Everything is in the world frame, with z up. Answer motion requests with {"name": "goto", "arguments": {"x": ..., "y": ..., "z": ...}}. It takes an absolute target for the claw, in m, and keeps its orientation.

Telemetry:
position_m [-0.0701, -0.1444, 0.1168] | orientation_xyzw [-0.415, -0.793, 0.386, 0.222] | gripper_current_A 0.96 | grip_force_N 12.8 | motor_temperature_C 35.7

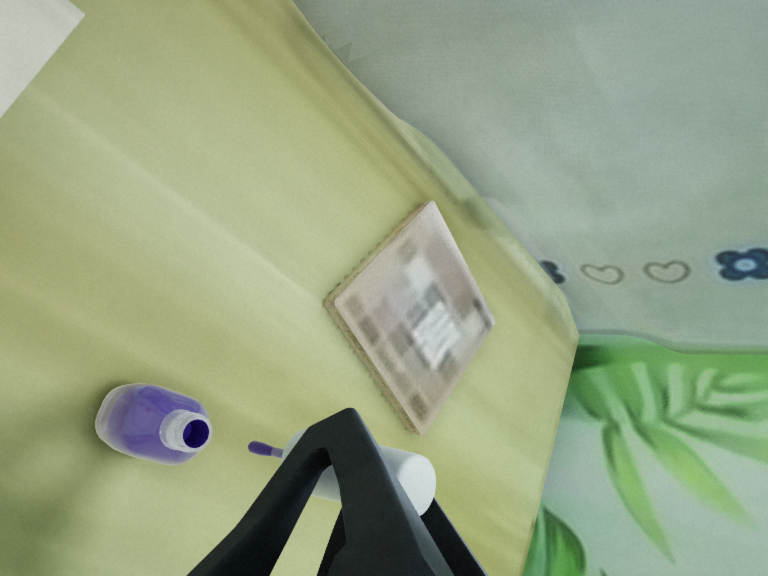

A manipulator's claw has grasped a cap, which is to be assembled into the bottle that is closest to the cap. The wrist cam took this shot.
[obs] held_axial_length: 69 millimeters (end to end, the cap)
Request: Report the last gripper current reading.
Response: 0.96 A

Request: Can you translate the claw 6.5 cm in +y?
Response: {"name": "goto", "arguments": {"x": -0.0701, "y": -0.0794, "z": 0.1168}}
